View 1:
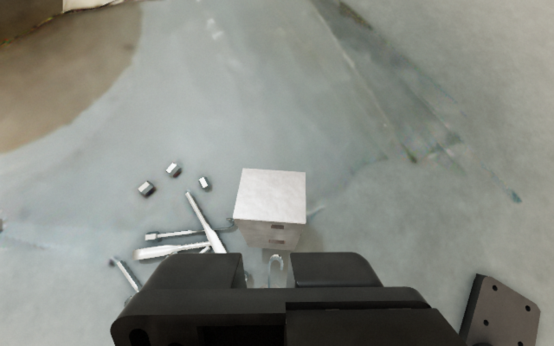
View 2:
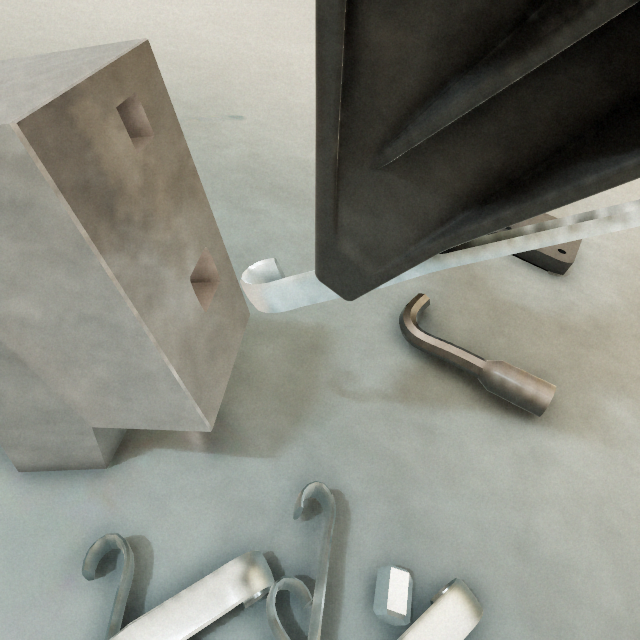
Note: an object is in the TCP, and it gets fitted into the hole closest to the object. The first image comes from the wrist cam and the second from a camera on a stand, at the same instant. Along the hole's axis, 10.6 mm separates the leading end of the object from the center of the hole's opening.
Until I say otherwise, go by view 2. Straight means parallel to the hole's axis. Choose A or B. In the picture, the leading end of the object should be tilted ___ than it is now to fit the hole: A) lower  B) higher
B
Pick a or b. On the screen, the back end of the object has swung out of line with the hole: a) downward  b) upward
b
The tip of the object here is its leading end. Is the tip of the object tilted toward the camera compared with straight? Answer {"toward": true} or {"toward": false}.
{"toward": false}
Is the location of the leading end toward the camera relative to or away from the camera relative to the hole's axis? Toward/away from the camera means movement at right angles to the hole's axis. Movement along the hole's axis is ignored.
away
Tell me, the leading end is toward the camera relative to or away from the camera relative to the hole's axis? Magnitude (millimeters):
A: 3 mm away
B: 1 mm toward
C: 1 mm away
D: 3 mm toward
A
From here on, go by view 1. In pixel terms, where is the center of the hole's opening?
(276, 241)
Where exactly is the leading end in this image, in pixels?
(275, 255)
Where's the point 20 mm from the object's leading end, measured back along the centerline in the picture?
(276, 282)
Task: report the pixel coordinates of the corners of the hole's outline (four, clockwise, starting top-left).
(268, 239), (285, 240), (285, 244), (268, 242)
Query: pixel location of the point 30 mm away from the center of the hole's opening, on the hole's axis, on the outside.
(274, 281)
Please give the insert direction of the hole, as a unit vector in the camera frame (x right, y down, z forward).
[0.07, -0.84, 0.54]
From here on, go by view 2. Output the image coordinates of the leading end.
(247, 291)
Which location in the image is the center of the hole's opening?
(206, 279)
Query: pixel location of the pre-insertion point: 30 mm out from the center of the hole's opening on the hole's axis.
(313, 275)
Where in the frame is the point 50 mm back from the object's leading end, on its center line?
(429, 248)
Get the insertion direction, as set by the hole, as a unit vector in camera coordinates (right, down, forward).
[-0.98, 0.01, 0.18]
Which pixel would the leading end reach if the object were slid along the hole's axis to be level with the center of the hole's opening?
(211, 292)
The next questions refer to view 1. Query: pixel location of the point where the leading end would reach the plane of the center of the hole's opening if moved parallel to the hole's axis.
(276, 243)
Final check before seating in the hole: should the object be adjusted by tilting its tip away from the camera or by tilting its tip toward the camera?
It should be adjusted by tilting its tip 10° toward the camera.
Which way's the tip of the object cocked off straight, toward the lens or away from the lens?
Away
